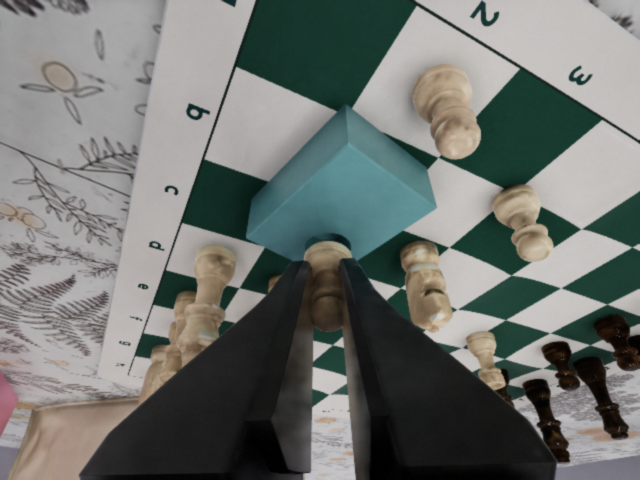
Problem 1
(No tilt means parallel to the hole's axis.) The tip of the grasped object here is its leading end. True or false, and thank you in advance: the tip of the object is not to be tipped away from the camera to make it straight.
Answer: True
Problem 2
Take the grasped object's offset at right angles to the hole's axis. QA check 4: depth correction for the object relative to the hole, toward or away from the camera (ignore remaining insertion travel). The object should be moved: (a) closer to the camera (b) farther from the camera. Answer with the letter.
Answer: b
